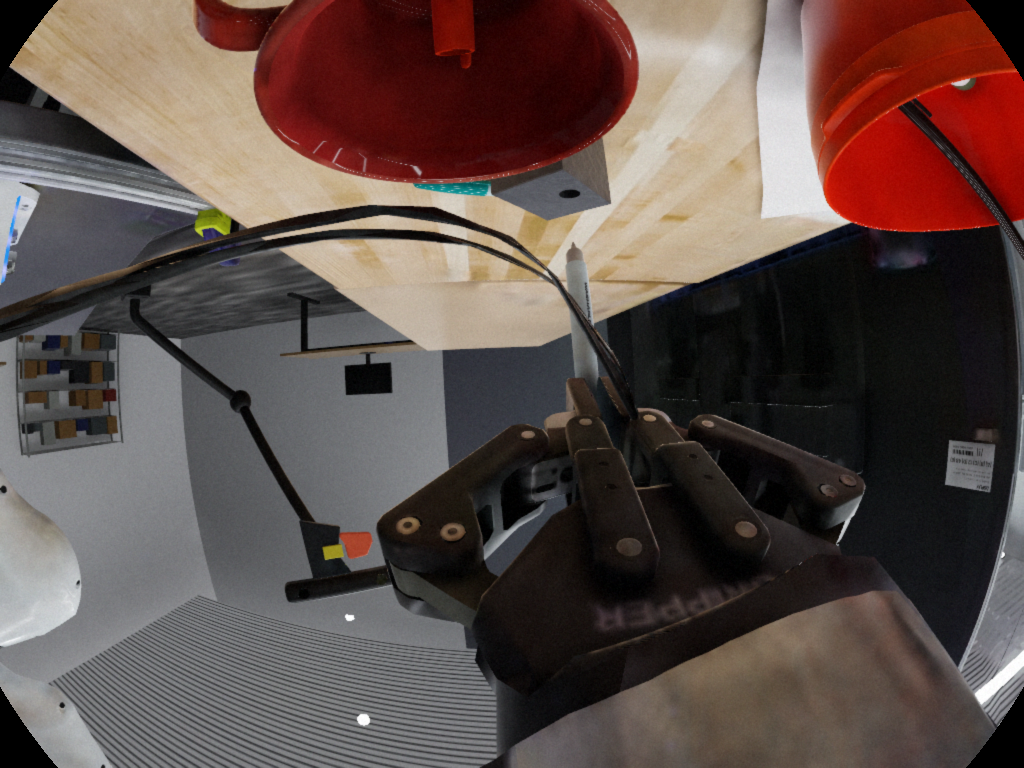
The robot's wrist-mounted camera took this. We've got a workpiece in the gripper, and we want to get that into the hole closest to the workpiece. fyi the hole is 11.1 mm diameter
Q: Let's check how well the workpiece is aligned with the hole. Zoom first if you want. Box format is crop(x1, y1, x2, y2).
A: crop(460, 130, 640, 310)
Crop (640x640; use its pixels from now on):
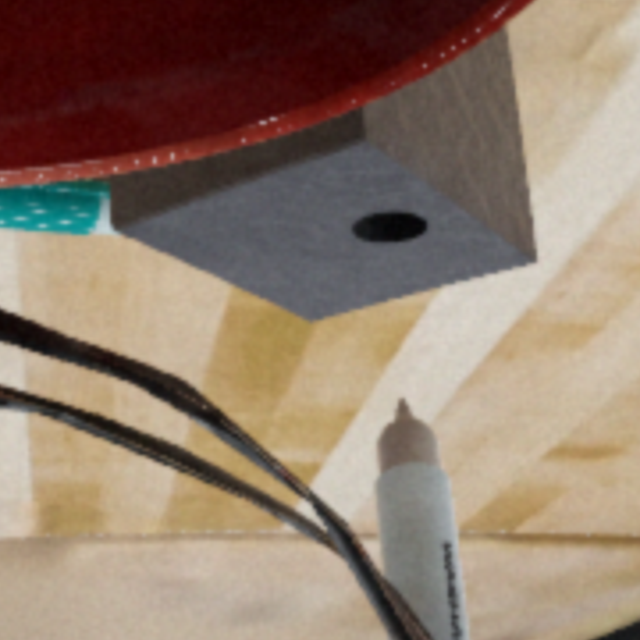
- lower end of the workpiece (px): (402, 399)
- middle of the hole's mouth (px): (389, 227)
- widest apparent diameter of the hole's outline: 76 px
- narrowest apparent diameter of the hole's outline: 31 px
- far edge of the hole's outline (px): (391, 242)
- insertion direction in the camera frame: [-0.04, -1.00, -0.02]
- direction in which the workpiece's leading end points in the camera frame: [-0.02, -0.95, 0.31]
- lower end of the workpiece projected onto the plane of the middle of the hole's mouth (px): (387, 228)

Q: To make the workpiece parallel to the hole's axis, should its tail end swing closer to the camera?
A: no

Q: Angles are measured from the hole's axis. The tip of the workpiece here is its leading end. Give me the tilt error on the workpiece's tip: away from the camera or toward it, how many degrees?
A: Away from the camera, 19°

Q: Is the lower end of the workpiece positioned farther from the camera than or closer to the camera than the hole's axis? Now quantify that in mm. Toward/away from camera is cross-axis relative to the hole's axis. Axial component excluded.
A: farther, 0.2 mm

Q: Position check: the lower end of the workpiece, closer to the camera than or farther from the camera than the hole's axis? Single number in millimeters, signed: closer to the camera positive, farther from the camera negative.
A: -0.2
